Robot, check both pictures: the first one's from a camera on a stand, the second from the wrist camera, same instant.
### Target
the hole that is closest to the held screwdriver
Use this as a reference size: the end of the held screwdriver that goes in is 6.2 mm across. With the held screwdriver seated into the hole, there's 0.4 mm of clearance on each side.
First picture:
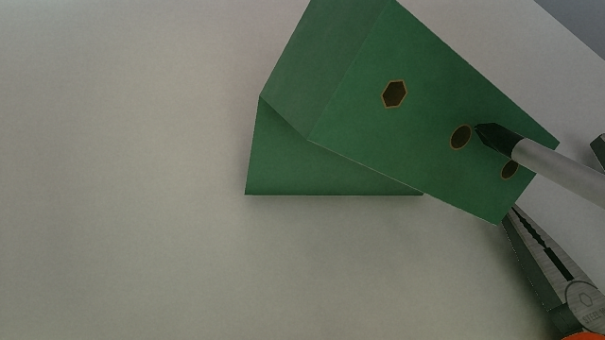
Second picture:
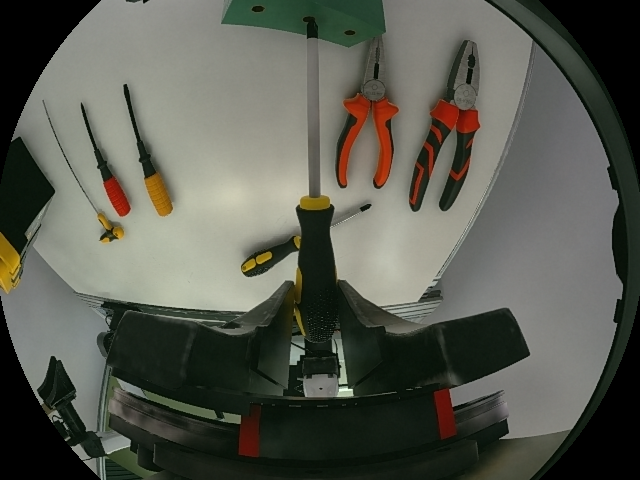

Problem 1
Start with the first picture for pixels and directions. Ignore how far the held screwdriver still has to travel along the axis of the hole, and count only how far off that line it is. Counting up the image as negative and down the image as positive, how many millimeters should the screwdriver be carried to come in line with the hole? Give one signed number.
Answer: +4.3 mm

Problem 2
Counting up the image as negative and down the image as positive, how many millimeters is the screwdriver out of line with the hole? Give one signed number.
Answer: -4.3 mm

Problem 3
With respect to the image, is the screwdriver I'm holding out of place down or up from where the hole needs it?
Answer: up
